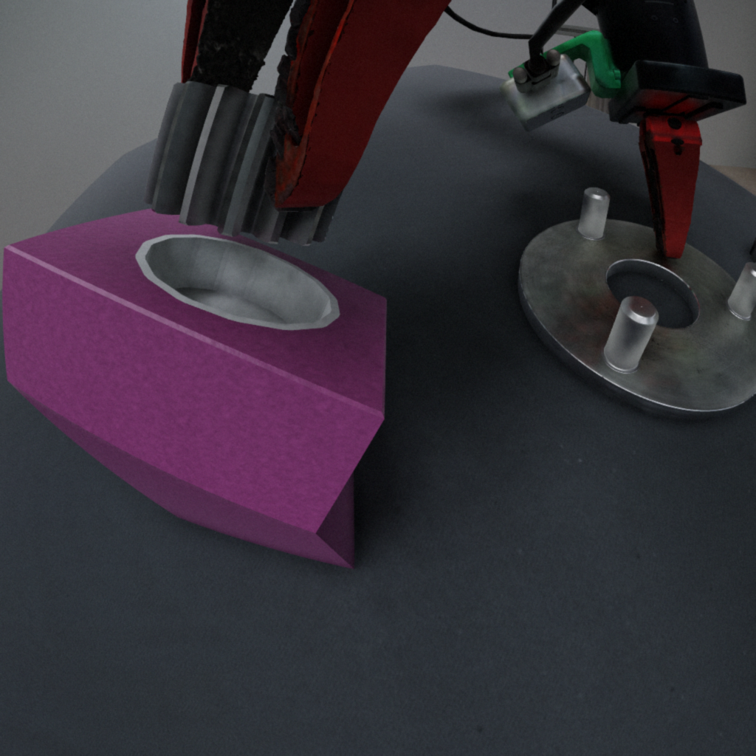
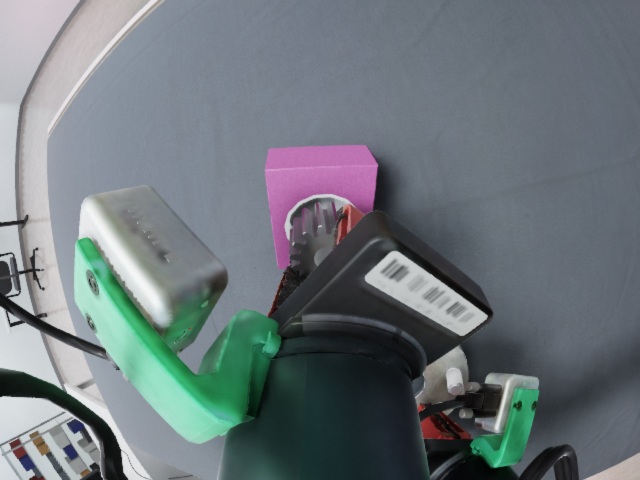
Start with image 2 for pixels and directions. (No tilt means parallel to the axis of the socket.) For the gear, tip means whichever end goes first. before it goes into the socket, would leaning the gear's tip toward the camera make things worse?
no

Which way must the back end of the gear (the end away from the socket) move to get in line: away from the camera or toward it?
Away from the camera

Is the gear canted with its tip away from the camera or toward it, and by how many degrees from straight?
Tip away from the camera, 4°

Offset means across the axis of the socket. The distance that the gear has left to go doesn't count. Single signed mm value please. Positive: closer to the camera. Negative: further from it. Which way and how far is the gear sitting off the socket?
6.0
